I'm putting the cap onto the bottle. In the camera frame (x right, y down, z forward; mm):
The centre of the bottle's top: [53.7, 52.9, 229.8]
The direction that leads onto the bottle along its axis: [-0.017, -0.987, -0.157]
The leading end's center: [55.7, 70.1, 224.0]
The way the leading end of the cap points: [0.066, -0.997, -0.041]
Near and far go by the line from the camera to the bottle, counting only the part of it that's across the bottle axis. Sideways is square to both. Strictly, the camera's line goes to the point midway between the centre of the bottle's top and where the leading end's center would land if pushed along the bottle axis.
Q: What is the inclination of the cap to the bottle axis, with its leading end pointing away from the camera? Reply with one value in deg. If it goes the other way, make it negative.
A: 7.6
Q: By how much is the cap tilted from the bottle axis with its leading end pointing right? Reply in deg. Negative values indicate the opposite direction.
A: 3.0
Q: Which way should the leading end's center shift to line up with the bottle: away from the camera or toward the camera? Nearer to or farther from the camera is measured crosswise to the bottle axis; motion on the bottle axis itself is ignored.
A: Away
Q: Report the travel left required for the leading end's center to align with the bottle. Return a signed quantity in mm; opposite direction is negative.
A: 3.8
